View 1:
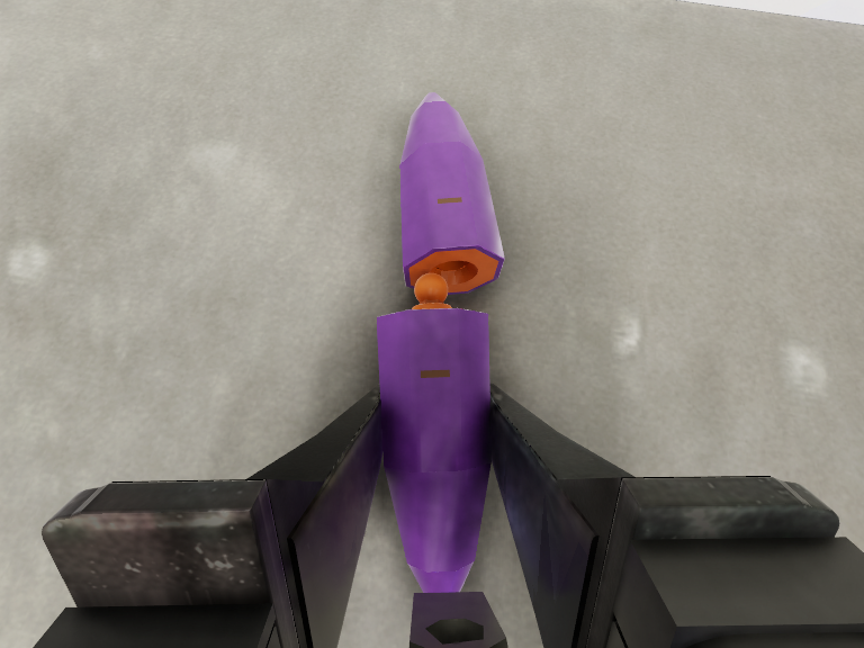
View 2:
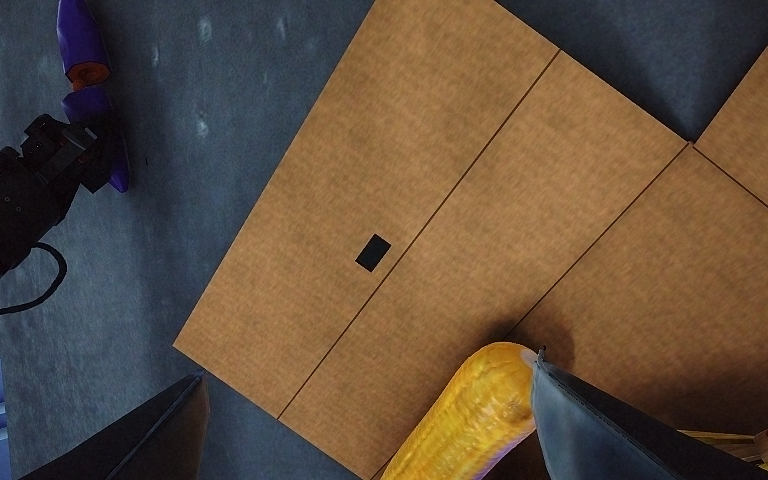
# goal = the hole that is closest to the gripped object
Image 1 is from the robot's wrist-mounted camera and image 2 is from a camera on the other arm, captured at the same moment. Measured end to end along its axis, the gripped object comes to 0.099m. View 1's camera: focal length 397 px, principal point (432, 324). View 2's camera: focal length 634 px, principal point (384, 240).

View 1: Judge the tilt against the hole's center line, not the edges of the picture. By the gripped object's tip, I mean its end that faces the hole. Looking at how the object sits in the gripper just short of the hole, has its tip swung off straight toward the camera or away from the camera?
Its tip has swung 12° toward the camera.
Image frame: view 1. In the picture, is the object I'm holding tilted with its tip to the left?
No
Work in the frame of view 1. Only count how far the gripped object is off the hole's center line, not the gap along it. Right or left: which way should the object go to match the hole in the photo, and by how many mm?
Right, 8 mm
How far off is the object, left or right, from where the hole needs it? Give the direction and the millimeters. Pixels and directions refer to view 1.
8 mm left
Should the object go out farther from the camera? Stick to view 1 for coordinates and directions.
Yes
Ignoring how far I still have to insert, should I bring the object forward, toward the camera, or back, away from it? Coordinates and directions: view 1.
I should bring it back.
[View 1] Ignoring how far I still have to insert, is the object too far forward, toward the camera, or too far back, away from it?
It's too far forward.
